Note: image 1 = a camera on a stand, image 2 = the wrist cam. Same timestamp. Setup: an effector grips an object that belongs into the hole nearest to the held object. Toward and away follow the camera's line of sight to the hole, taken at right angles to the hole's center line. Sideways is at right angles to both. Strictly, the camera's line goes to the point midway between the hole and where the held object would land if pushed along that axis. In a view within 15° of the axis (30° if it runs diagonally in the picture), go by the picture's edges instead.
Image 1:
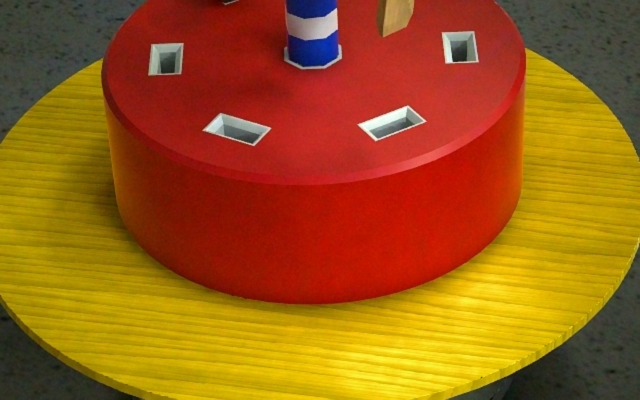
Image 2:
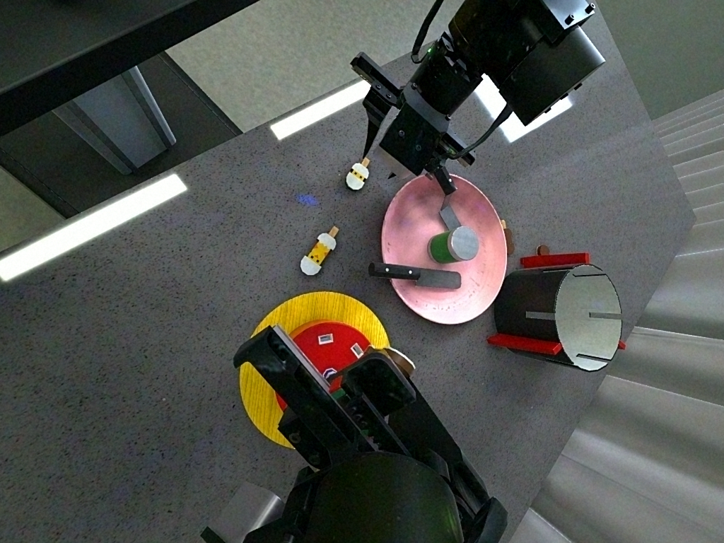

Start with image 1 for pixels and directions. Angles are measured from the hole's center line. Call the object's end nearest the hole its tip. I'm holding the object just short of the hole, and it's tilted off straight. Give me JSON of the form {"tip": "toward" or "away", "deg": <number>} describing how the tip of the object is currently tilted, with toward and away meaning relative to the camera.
{"tip": "away", "deg": 3}
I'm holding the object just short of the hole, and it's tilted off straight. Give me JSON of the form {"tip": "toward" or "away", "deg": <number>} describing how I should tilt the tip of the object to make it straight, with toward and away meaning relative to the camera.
{"tip": "toward", "deg": 3}
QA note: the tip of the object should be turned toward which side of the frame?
Right
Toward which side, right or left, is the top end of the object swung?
right
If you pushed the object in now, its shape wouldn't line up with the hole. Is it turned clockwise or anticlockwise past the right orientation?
It's turned anticlockwise past it.
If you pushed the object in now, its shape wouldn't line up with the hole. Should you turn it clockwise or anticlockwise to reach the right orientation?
Turn it clockwise.
